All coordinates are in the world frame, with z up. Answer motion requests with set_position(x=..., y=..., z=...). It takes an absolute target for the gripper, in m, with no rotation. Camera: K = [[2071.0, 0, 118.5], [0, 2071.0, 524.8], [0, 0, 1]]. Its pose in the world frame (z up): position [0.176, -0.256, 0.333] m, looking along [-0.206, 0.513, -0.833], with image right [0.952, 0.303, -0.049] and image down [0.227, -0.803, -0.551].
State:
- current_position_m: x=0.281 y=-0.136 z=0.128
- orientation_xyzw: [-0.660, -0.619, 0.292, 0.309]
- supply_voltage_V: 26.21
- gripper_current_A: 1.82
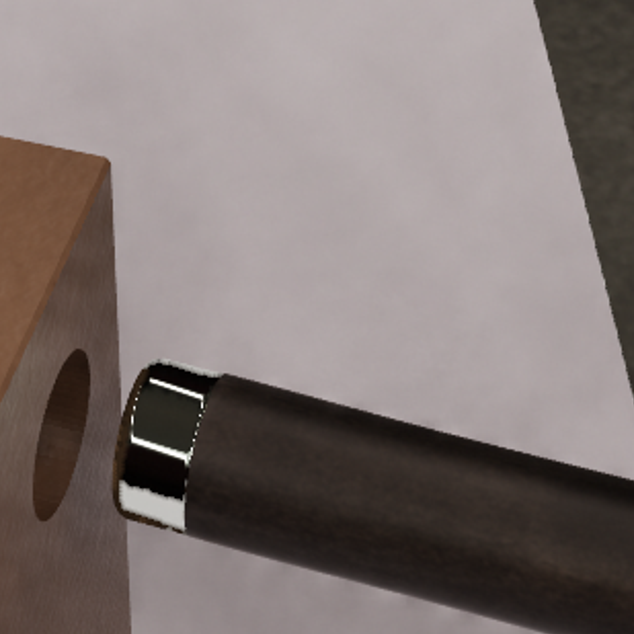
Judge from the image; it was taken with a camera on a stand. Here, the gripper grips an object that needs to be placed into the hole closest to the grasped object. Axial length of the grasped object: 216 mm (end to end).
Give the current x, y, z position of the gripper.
x=0.281 y=-0.136 z=0.128

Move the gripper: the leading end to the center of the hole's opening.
set_position(x=0.273, y=-0.137, z=0.127)

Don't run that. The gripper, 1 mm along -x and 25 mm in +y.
set_position(x=0.280, y=-0.111, z=0.128)
